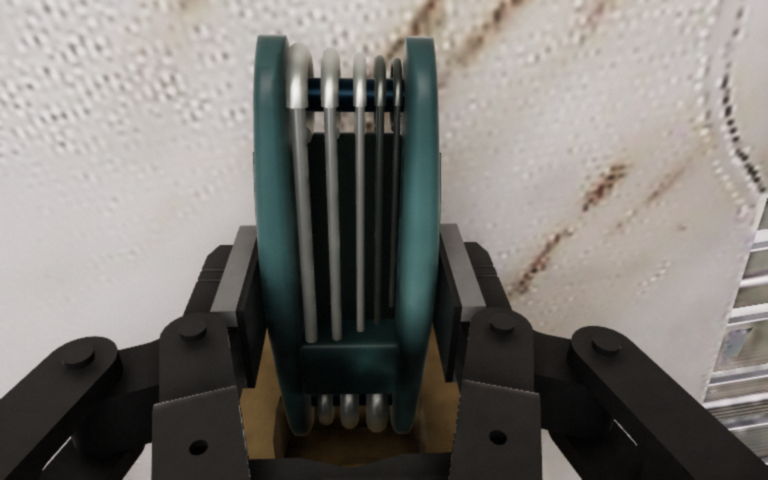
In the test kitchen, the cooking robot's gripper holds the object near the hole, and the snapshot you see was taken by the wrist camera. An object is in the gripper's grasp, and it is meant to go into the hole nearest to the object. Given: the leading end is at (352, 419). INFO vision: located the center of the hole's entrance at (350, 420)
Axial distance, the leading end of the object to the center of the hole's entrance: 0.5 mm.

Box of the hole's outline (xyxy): [269, 377, 431, 470]
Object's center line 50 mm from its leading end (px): (350, 287)
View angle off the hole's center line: 36°
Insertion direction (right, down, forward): [-0.01, 0.82, 0.58]
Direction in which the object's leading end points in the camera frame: [-0.02, 0.85, 0.52]
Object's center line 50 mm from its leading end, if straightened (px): (346, 295)
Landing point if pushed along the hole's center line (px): (352, 420)
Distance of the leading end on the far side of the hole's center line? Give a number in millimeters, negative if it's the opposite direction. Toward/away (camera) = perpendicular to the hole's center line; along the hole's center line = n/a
0
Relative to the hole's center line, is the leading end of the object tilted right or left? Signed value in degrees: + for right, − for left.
-1
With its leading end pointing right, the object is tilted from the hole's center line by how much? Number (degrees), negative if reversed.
-1
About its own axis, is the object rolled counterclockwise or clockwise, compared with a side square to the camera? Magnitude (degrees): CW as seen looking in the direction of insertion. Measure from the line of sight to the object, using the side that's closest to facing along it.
Clockwise, 1°
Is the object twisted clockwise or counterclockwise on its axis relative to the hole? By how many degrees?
Clockwise, 2°
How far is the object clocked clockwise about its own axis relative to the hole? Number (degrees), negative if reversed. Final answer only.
+2
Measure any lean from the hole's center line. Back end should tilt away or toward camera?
toward
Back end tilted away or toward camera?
away
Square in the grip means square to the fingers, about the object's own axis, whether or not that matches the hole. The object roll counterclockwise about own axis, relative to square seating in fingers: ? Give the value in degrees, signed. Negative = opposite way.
-1
